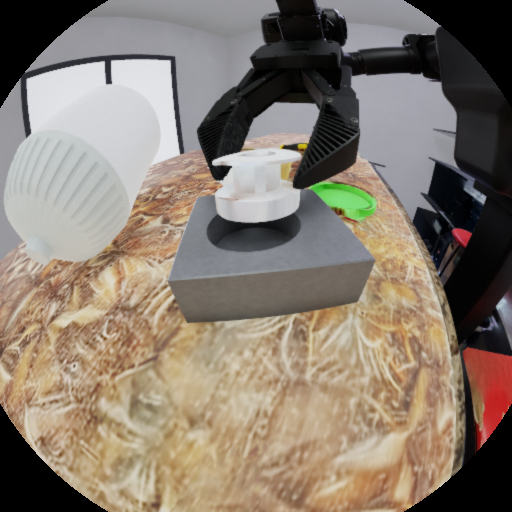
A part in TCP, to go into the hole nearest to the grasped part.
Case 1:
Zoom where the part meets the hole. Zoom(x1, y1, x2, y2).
zoom(140, 130, 320, 310)
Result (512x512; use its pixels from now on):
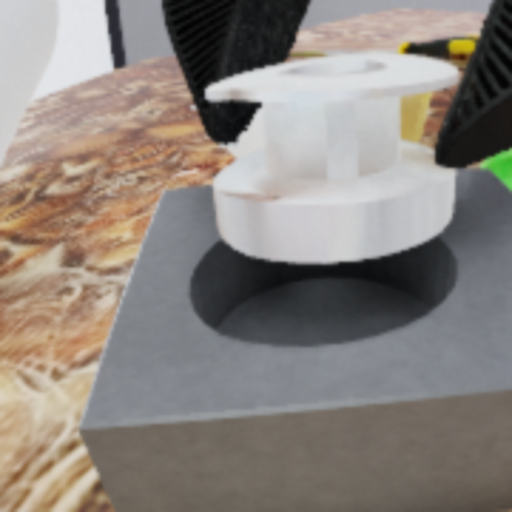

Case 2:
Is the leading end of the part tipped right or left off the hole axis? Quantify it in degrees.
0.3° left

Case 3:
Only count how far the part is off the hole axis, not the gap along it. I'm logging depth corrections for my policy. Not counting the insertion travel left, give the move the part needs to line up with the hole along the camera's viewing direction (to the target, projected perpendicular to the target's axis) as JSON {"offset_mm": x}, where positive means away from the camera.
{"offset_mm": -19}

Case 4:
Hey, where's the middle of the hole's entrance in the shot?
[318, 263]

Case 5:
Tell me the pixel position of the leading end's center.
[330, 205]

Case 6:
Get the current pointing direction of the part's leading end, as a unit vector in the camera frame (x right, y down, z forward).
[0.03, 0.79, 0.61]

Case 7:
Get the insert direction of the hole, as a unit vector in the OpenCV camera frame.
[0.03, 0.79, 0.61]

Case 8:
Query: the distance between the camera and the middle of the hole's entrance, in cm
11.3 cm

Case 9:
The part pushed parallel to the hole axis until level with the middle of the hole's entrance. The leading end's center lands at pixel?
[331, 222]

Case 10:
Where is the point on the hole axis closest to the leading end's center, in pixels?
[317, 245]

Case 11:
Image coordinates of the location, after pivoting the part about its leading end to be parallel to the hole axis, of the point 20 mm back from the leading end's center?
[327, 118]
